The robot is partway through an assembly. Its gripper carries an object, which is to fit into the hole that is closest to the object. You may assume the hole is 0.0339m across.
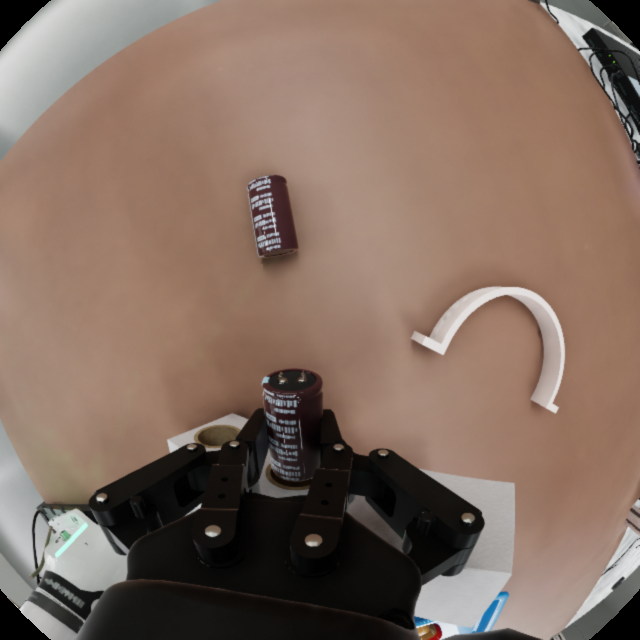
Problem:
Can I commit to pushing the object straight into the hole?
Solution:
No. Swing the object's tail end 7.7° away from the camera, pivoting on its leading end. Then guide it straight in.
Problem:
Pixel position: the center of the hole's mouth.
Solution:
[297, 470]
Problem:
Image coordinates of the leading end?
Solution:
[297, 464]
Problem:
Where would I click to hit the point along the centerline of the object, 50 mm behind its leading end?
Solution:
[293, 396]
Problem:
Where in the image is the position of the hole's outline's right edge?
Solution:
[323, 469]
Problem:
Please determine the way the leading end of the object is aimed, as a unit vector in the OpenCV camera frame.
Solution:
[0.01, 0.97, 0.24]
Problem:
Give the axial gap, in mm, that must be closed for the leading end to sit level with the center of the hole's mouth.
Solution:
5 mm
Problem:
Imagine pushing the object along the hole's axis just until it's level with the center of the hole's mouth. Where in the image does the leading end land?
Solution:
[297, 471]
